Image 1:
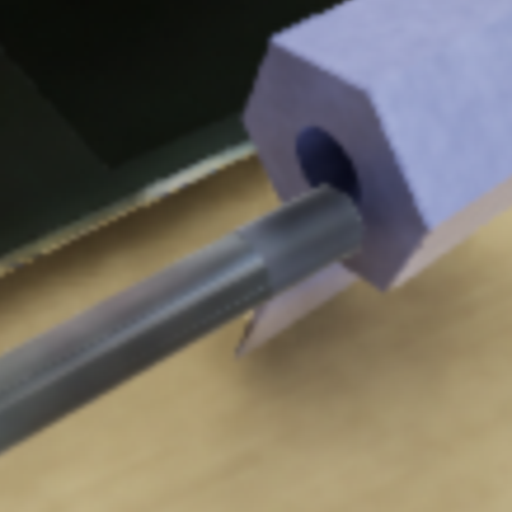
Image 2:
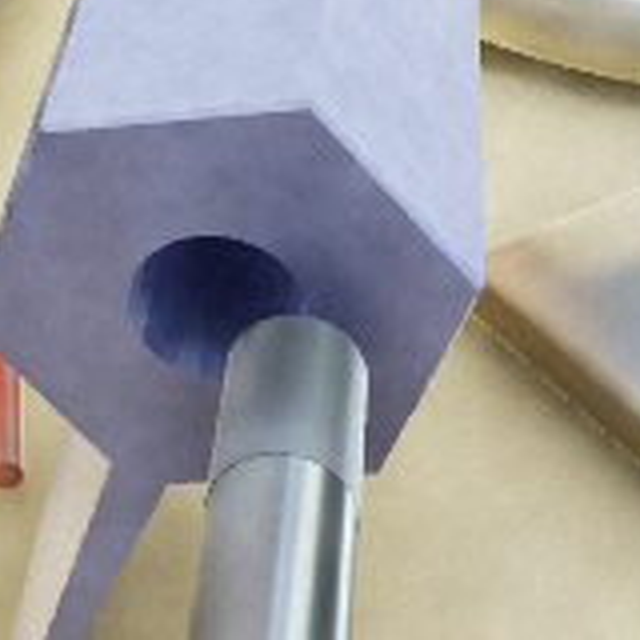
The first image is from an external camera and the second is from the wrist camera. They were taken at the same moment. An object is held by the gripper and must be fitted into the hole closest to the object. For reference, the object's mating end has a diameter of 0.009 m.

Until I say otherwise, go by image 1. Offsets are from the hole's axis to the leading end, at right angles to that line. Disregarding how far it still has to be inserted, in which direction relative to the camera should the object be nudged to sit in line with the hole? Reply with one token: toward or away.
away

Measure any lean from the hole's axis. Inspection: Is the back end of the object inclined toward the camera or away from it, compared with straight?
The back end is inclined 5° toward the camera.

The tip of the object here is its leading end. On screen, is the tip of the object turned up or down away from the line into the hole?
down

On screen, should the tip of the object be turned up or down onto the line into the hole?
up

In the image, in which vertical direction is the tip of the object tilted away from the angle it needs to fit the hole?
Down

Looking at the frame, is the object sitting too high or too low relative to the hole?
Too low

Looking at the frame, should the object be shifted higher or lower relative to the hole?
Higher

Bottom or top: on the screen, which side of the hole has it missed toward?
bottom
